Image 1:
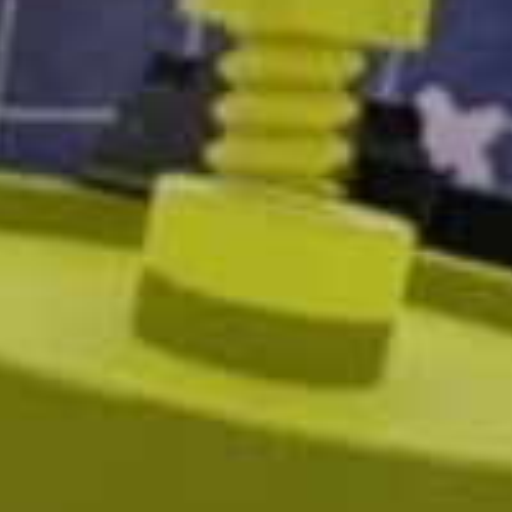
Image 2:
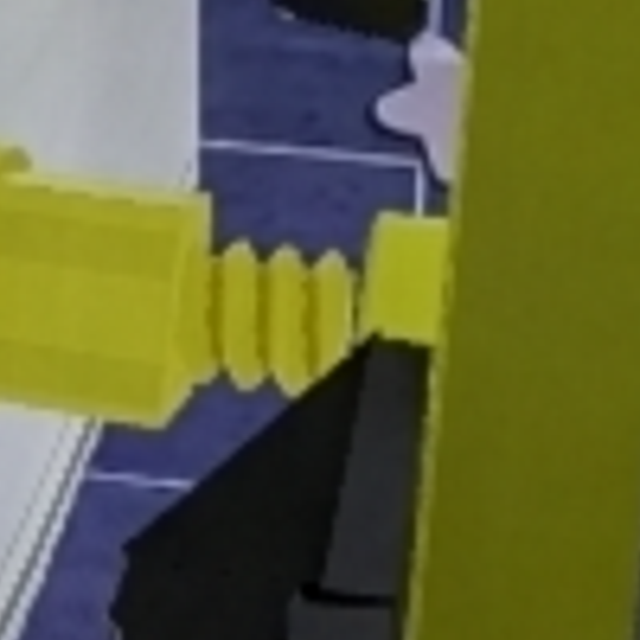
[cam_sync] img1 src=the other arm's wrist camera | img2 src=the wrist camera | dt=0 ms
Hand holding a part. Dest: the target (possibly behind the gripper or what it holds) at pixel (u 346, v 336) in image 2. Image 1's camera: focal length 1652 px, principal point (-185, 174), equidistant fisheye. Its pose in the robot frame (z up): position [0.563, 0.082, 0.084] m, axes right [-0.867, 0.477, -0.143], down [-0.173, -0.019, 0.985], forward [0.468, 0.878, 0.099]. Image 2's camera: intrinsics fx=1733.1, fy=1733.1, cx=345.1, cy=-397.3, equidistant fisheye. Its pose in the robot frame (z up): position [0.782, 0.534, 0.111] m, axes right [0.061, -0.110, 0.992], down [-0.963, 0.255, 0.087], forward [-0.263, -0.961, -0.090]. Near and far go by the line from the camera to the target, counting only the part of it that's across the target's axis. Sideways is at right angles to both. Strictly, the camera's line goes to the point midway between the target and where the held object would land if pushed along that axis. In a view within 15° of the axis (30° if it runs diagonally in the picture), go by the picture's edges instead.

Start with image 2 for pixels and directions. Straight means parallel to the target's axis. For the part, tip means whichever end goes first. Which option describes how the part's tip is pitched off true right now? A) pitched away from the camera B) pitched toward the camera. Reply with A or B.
A
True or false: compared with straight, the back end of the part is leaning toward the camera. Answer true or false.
true
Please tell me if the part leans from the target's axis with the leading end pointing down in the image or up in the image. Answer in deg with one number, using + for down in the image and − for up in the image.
1
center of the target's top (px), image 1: (278, 182)
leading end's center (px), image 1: (286, 202)
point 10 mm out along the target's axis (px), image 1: (268, 246)
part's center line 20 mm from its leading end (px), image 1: (261, 327)
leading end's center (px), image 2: (364, 349)
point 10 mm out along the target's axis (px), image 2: (414, 344)
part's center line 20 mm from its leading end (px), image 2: (501, 361)
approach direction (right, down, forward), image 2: [-0.99, -0.09, 0.09]
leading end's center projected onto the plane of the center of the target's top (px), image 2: (345, 347)
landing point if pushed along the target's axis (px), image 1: (289, 184)
